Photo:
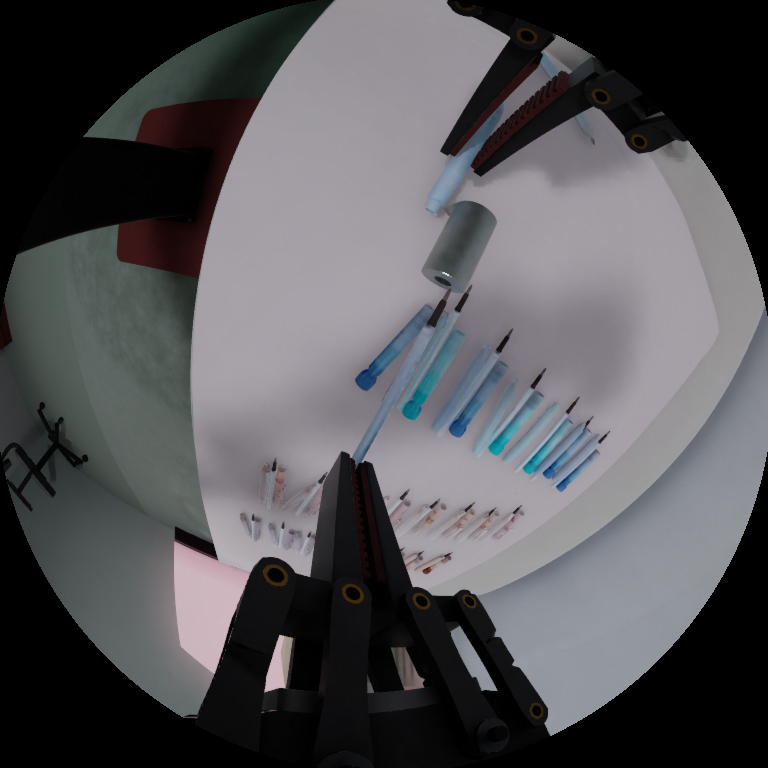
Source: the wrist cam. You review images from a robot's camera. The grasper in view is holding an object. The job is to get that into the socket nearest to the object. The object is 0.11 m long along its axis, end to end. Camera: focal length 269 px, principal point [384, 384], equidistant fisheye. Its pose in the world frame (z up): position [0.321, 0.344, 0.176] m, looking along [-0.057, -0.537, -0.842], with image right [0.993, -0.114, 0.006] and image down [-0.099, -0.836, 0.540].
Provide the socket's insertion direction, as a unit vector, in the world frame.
[0.54, 0.76, -0.35]

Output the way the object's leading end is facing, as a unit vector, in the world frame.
[0.56, 0.74, -0.36]

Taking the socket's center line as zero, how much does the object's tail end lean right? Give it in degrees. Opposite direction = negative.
-1.4

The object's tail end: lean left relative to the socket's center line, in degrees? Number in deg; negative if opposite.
+1.4

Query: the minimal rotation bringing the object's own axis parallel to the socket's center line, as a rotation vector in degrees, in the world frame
[1, 0, 2]

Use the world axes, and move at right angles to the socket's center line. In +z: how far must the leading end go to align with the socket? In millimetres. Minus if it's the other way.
-2

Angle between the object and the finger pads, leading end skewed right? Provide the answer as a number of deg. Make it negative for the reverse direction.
-0.4

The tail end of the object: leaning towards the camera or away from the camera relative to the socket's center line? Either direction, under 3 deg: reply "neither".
neither
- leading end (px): [450, 288]
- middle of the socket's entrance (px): [442, 281]
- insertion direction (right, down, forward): [0.45, -0.88, -0.15]
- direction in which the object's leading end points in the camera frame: [0.47, -0.87, -0.13]
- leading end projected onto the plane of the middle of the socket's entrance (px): [452, 285]
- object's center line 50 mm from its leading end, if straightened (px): [403, 381]
